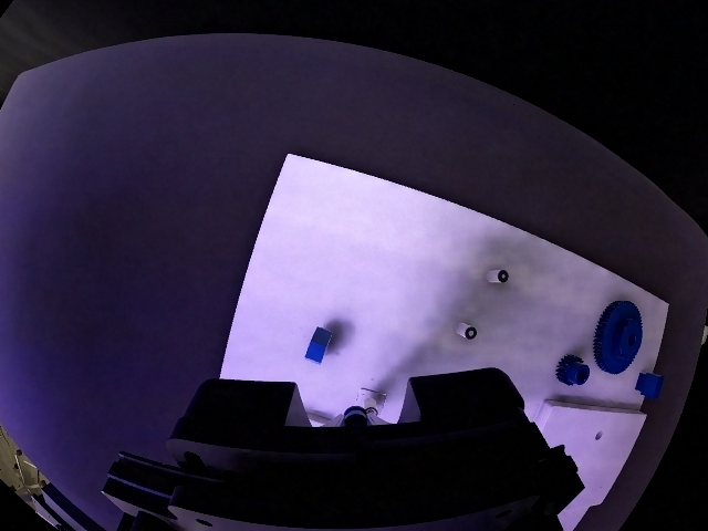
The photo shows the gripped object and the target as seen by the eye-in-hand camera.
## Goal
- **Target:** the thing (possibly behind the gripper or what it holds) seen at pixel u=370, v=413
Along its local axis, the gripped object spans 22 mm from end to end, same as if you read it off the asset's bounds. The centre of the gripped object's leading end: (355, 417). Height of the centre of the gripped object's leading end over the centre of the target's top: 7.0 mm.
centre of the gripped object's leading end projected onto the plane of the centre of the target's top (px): (355, 412)
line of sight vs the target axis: 26 degrees
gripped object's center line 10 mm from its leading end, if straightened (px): (355, 425)
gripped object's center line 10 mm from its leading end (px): (356, 422)
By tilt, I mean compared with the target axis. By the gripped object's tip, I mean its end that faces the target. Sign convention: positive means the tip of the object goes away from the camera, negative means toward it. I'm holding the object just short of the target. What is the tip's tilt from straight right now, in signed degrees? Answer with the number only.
8
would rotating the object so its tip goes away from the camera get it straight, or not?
no
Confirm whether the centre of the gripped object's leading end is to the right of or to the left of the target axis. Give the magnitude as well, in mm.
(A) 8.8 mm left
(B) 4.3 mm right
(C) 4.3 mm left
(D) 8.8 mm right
A
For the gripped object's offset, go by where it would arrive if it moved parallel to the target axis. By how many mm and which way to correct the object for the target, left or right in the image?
8.8 mm right
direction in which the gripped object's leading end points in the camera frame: [-0.02, 0.18, 0.98]
